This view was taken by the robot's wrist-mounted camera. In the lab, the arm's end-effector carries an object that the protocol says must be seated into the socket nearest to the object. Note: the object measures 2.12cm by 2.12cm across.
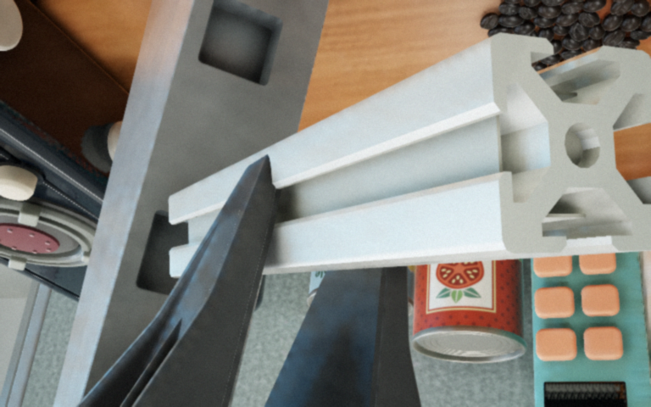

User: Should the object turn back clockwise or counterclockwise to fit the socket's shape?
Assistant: clockwise
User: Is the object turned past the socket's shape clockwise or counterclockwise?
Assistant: counterclockwise
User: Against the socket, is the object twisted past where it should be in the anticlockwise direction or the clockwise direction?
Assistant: anticlockwise
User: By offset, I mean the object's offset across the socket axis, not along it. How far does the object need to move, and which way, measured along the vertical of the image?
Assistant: 4.9 mm toward the bottom
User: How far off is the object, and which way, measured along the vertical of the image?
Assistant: 4.9 mm toward the top
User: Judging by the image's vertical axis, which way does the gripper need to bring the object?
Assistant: Down
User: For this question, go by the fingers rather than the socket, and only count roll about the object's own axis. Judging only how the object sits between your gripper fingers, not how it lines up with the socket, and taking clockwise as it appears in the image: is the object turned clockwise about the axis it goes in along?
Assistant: No
